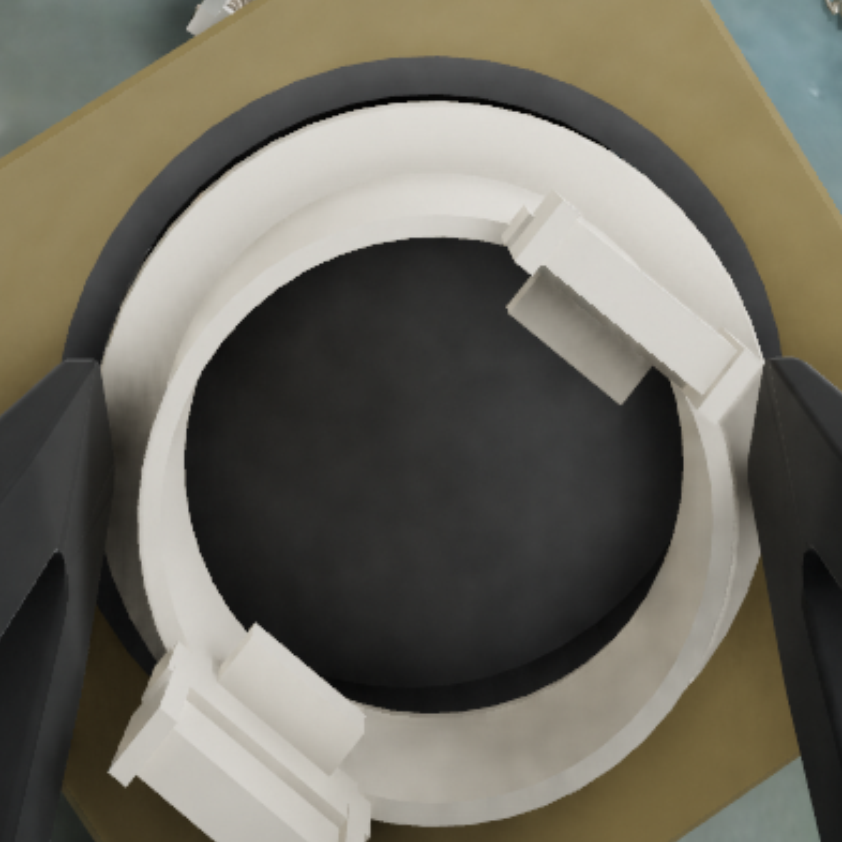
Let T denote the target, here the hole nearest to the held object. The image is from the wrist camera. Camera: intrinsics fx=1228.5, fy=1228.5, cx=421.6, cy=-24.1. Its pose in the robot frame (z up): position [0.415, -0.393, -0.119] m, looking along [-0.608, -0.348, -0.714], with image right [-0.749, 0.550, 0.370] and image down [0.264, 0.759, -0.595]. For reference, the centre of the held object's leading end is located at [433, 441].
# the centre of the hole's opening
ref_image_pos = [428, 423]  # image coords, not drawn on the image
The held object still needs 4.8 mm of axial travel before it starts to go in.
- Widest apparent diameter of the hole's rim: 666 px
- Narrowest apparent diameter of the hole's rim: 644 px
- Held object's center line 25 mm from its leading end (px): [438, 553]
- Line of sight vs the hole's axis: 20.8°
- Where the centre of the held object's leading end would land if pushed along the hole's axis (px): [429, 422]
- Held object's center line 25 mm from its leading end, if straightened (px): [462, 576]
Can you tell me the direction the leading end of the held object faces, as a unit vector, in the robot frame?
[-0.59, -0.30, -0.75]
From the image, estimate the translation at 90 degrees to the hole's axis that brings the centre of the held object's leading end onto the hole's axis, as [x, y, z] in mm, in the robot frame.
[0.1, 0.0, -0.1]
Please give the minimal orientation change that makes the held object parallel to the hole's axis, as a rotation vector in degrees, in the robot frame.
[-4, -1, 3]
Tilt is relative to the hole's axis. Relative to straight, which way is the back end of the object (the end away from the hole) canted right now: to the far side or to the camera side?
Camera side
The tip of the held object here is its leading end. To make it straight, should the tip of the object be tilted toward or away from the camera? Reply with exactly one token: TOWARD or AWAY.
TOWARD
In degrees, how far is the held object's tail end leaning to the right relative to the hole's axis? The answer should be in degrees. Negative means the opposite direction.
-2.9
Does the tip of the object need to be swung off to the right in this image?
No.
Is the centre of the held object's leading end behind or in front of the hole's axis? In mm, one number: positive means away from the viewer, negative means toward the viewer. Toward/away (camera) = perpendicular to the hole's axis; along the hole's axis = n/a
-0.1
